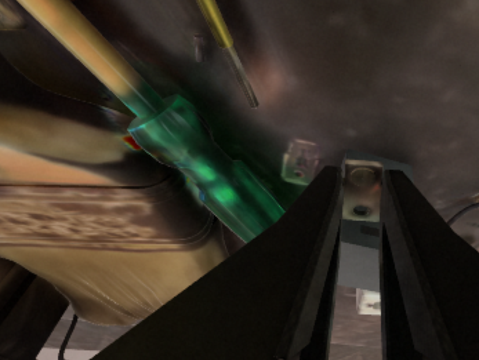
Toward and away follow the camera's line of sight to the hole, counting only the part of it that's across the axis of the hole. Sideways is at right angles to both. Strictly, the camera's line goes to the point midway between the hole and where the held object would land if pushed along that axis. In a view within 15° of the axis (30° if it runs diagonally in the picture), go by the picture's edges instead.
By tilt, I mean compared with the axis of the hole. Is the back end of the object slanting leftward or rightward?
It slants leftward.
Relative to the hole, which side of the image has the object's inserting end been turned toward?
Right
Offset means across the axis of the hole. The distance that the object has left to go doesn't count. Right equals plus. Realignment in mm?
8.8 mm
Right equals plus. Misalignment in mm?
-8.8 mm
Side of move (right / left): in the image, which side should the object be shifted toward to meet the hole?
Right
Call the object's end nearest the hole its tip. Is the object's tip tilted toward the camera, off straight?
No.
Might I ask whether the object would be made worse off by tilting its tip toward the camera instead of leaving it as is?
No
